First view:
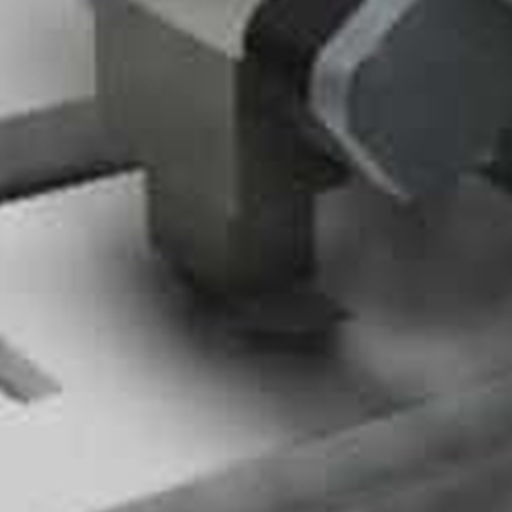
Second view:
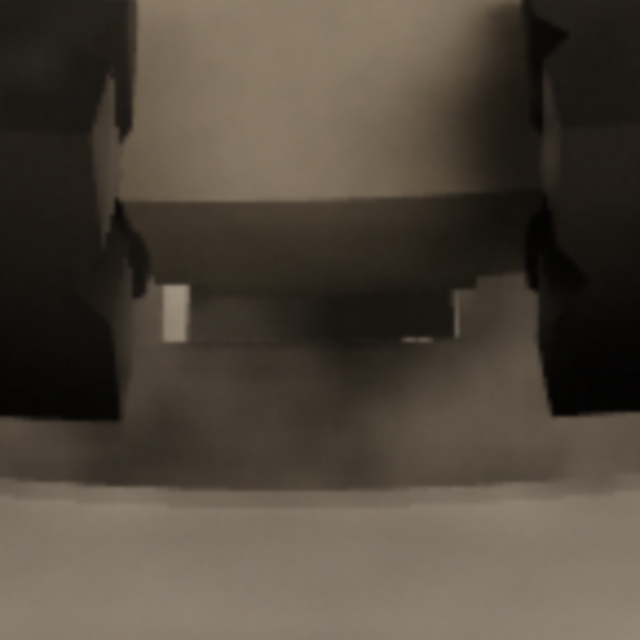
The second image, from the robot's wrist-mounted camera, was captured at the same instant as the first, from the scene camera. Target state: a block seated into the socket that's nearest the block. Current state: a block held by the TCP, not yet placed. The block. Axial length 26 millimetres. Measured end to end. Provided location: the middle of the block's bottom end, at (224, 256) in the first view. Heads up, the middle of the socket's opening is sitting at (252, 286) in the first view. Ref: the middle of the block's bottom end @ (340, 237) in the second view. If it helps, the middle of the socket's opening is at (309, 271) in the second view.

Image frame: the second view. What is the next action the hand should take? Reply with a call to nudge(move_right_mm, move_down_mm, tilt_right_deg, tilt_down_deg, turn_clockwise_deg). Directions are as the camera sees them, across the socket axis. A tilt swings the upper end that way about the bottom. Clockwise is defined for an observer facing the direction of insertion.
nudge(-2.1, 1.8, -2, 4, 0)
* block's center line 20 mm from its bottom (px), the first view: (221, 59)
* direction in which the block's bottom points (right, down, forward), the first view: [-0.09, 0.87, 0.49]
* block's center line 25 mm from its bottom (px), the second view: (330, 96)
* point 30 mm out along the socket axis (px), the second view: (268, 147)
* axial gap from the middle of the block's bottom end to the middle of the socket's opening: 3 mm
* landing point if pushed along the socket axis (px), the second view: (342, 246)
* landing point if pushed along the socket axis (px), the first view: (223, 280)
